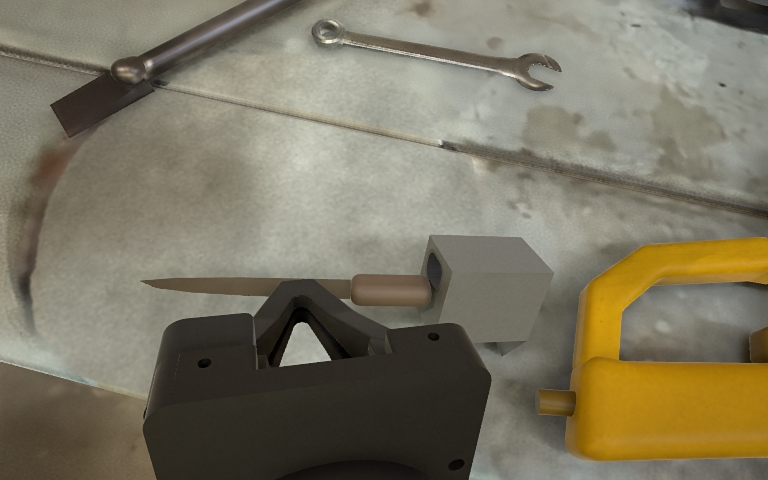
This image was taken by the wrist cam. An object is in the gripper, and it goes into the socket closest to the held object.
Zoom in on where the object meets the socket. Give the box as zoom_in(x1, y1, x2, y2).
zoom_in(300, 220, 470, 390)
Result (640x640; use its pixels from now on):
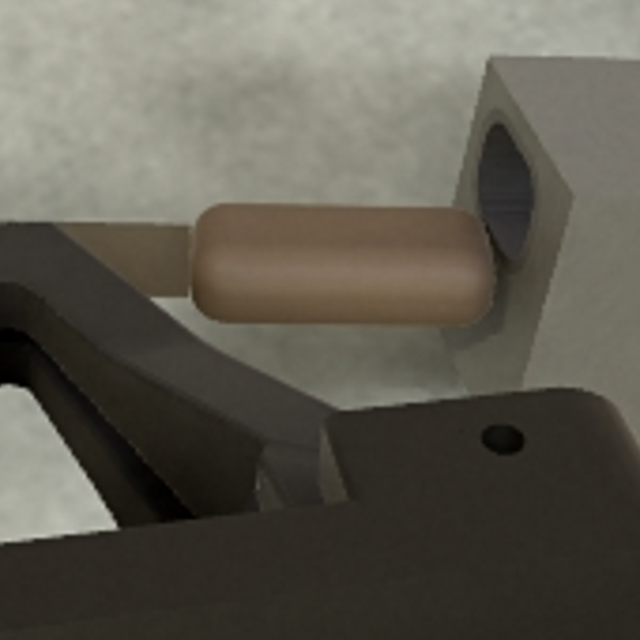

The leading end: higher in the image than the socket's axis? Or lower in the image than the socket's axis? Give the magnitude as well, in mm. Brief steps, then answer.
Leading end at (490, 267), socket at (504, 189)
Gap along the axis ≈ 1.8 mm
Pushed straight in, it lands at (506, 267)
Its miss has a component of 77.5 px down in the image
Scale that way ≈ 9.07 px/mm
Offset = 77.5 / 9.07 = 8.5 mm
So: lower, 8.5 mm

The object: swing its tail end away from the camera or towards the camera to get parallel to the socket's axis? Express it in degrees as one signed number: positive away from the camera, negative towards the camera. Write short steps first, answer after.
If it were straight, the object would be seen about 68° from end-on
It's seen about 81° from end-on
Its tail end leans 81 - 68 = 13° away from the camera, so its leading end points towards the camera
So: -13

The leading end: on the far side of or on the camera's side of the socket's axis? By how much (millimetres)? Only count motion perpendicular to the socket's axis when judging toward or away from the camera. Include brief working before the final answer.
Leading end at (490, 267), socket at (504, 189)
Gap along the axis ≈ 1.8 mm
Pushed straight in, it lands at (506, 267)
Its miss has a component of 1.1 px towards the camera
Scale that way ≈ 3.46 px/mm
Offset = 1.1 / 3.46 = 0.3 mm
So: camera's side, 0.3 mm

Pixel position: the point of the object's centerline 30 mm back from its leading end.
(217, 261)

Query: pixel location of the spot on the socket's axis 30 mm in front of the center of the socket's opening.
(241, 187)

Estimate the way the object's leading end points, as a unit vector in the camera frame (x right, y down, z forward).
[1.00, 0.03, 0.06]

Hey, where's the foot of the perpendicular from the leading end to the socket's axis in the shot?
(489, 189)
